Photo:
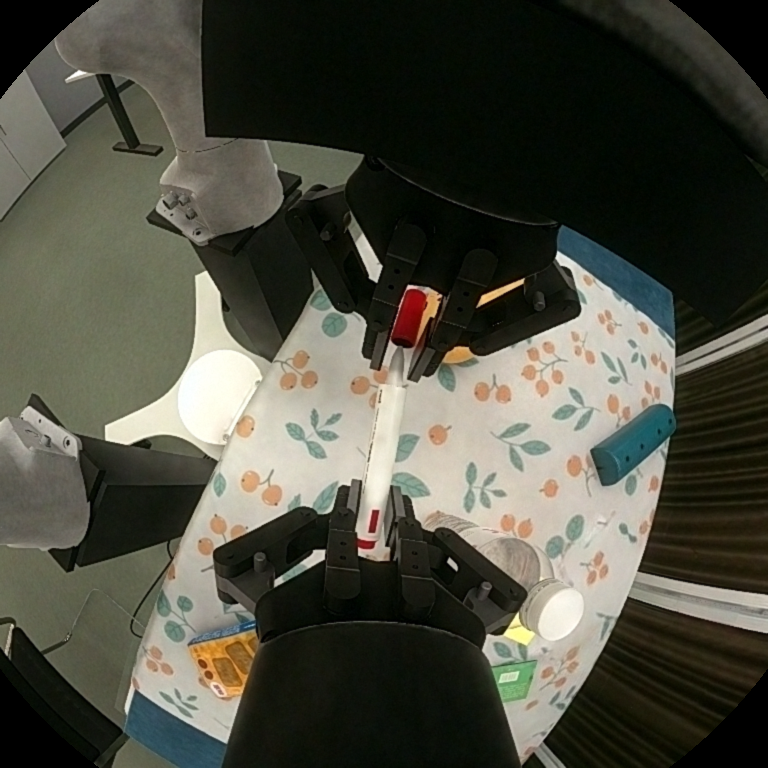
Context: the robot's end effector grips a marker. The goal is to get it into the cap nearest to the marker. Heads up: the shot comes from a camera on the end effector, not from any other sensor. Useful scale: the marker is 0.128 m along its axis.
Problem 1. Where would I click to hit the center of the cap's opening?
(402, 343)

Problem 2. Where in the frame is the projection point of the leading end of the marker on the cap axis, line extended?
(401, 346)

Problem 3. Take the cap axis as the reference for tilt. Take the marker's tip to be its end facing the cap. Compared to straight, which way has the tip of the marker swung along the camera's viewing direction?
Toward the camera

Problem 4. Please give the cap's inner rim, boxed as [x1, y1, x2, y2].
[391, 337, 412, 348]

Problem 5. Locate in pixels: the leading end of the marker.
(400, 346)

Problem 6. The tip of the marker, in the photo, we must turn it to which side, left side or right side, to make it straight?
right

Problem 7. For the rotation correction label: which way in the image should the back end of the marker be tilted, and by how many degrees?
Left, 6°

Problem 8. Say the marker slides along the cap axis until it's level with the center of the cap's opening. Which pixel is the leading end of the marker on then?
(401, 342)

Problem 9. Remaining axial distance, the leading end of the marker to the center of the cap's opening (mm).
2.5 mm

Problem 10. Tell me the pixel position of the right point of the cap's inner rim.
(412, 346)

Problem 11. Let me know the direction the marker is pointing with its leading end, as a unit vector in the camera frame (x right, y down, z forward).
[0.17, -0.98, 0.11]

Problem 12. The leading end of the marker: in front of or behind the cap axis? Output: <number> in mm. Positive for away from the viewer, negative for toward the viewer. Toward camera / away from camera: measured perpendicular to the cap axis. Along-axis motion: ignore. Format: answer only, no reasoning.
-0.5

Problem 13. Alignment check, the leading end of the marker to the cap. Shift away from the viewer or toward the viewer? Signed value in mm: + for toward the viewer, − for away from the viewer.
-0.5
